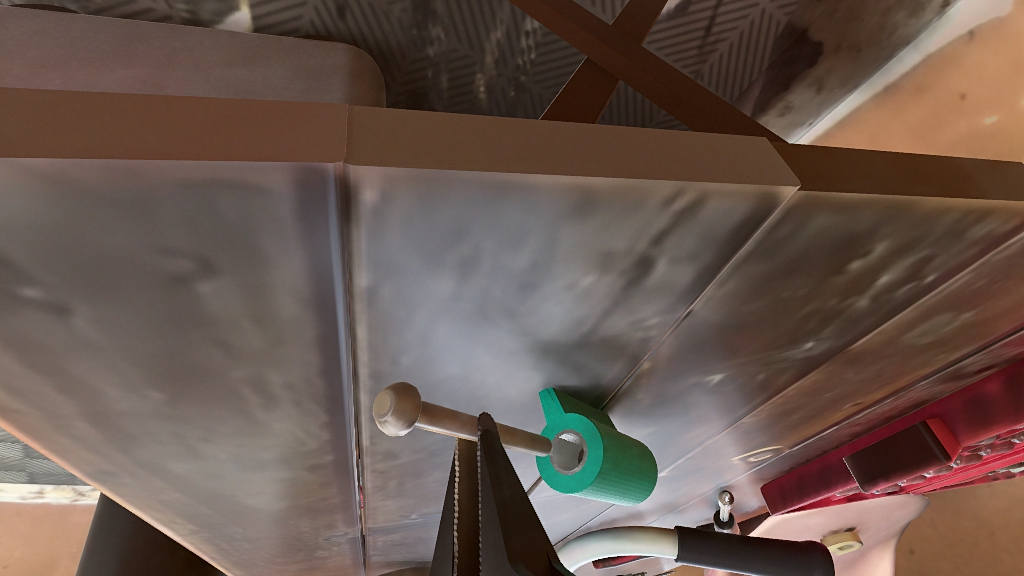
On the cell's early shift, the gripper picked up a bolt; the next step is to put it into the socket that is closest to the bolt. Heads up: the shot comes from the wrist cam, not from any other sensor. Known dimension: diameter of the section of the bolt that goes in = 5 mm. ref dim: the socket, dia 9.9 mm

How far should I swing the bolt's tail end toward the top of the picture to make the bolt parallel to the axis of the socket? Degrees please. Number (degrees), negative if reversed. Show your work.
Leading end at x=544, y=446
50 mm back along its center line: x=401, y=409
If it were straight, that would be at x=401, y=401
The difference has a component of 7.5 px toward the bottom of the picture
At about 5.77 px/mm, that's 7.5 / 5.77 = 1.3 mm
Its tail end leans asin(1.3 / 50) = 1° that way, so its leading end points toward the top of the picture
Answer: 1

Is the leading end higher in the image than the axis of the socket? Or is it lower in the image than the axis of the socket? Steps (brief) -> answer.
Leading end at x=544, y=446, socket at x=567, y=451
Gap along the axis ≈ 12.0 mm
Pushed straight in, it lands at x=567, y=454
Its miss has a component of 2.3 px toward the bottom of the picture
Scale that way ≈ 3.81 px/mm
Offset = 2.3 / 3.81 = 0.6 mm
Answer: lower

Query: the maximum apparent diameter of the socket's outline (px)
37

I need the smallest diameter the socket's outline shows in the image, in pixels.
31

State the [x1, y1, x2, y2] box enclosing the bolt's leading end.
[536, 436, 552, 456]

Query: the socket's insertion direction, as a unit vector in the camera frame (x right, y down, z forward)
[0.57, 0.40, 0.72]

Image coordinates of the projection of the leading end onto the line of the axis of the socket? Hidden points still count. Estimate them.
x=545, y=444

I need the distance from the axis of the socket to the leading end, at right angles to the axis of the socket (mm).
0.6
